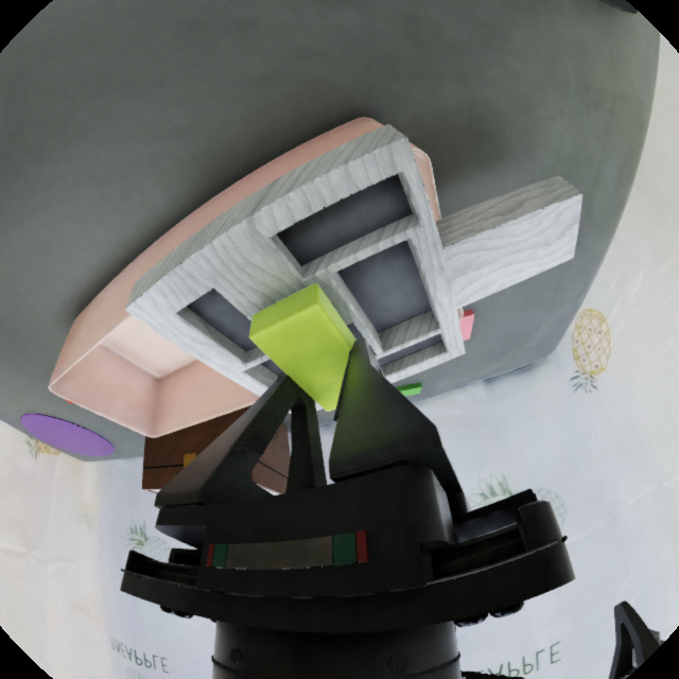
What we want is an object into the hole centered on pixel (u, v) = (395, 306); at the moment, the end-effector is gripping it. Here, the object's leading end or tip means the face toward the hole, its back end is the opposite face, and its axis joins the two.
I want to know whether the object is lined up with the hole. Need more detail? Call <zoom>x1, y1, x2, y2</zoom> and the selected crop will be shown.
<zoom>150, 90, 540, 480</zoom>
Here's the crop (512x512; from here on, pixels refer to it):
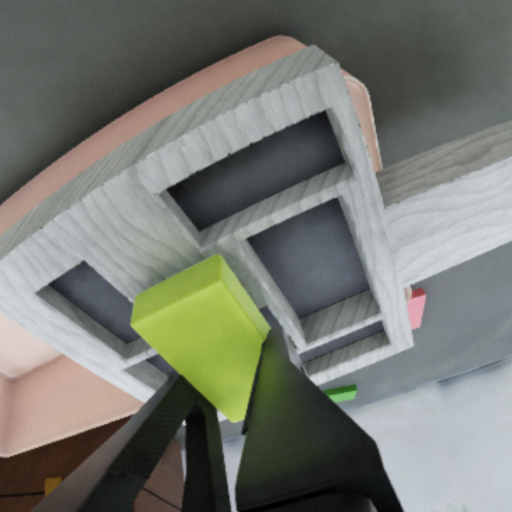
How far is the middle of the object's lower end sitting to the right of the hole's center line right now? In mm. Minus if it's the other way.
-34.5
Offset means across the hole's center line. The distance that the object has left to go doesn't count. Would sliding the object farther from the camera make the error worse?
Yes
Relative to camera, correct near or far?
Near
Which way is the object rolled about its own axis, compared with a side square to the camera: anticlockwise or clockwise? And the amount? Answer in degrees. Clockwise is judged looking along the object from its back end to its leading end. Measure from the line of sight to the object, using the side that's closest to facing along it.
anticlockwise, 26 degrees
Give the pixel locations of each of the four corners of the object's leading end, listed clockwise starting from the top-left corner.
(133, 294), (219, 250), (300, 369), (230, 396)
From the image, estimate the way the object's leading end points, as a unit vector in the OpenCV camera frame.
[-0.09, -0.70, 0.71]
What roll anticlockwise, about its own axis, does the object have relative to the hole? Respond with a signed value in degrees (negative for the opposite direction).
1
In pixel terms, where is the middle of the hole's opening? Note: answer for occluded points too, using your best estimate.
(322, 284)
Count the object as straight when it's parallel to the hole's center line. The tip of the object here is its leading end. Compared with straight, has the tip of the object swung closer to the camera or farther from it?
farther
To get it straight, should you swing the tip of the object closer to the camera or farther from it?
closer
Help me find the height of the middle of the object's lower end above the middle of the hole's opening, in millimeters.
7.3 mm
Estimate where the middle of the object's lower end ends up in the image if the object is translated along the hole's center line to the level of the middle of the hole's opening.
(222, 318)
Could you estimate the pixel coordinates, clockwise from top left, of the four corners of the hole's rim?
(235, 244), (345, 194), (383, 314), (306, 346)
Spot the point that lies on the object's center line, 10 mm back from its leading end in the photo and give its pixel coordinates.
(227, 359)
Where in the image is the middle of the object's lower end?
(225, 336)
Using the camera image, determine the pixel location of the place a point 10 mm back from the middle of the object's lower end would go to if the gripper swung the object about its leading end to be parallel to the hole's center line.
(230, 362)
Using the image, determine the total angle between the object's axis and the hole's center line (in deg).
9 degrees
